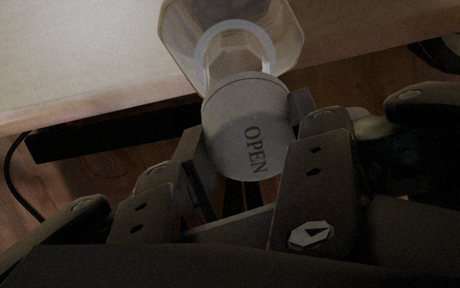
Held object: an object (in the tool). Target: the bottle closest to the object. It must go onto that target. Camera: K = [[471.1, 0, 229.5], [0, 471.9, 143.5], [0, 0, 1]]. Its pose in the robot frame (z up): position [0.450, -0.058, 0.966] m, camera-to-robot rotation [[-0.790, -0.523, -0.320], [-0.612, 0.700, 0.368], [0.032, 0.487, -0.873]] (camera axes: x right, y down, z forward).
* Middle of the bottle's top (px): (236, 78)
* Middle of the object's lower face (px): (246, 109)
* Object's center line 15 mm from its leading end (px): (252, 138)
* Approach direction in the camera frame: [-0.03, -0.49, 0.87]
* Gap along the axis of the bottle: 15.5 mm
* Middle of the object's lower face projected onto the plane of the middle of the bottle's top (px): (243, 91)

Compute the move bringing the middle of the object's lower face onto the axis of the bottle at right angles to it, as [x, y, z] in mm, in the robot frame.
[5.2, -2.4, 0.0]

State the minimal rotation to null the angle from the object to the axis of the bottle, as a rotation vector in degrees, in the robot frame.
[7, 12, 0]

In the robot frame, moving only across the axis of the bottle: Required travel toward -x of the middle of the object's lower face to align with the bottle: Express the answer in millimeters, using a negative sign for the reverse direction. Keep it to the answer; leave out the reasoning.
-5.2

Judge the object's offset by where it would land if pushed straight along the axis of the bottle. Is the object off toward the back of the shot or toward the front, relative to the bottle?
Toward the back

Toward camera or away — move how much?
5.4 mm toward the camera.

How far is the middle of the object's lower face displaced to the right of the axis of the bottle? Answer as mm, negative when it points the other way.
1.9

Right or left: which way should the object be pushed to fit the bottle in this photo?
It should be pushed to the left.

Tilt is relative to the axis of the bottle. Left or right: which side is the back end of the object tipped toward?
Right

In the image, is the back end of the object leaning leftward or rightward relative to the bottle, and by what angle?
Rightward, 3°

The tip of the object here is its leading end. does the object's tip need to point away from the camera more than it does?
yes
